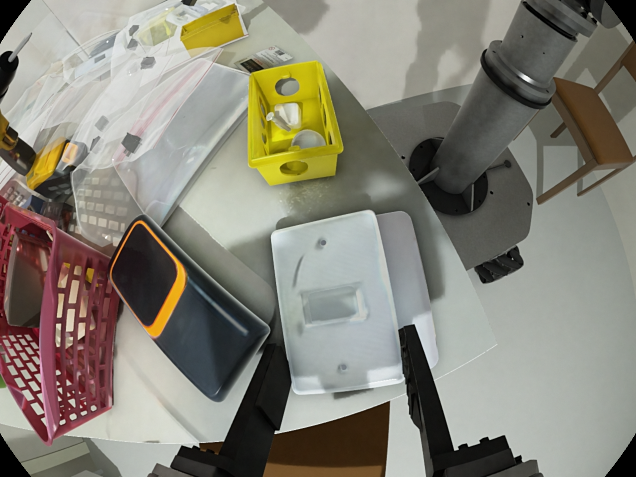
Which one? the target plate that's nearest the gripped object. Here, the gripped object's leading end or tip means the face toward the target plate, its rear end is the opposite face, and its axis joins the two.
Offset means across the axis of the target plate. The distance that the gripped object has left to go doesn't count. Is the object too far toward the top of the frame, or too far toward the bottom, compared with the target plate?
Too far toward the bottom
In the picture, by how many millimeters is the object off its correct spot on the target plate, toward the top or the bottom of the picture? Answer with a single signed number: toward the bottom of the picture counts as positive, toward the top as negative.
+3.8 mm
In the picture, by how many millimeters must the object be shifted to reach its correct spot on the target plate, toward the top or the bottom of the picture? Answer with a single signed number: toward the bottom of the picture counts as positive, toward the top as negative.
-3.8 mm
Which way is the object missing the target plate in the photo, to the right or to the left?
It's missing it to the left.
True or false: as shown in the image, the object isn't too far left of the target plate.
False
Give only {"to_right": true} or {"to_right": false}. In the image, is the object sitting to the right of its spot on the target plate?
{"to_right": false}
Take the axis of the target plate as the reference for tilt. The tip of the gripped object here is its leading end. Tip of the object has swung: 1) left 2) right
2
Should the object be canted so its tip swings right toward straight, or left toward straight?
Left
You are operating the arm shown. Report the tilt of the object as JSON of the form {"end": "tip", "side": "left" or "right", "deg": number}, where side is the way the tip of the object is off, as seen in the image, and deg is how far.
{"end": "tip", "side": "right", "deg": 8}
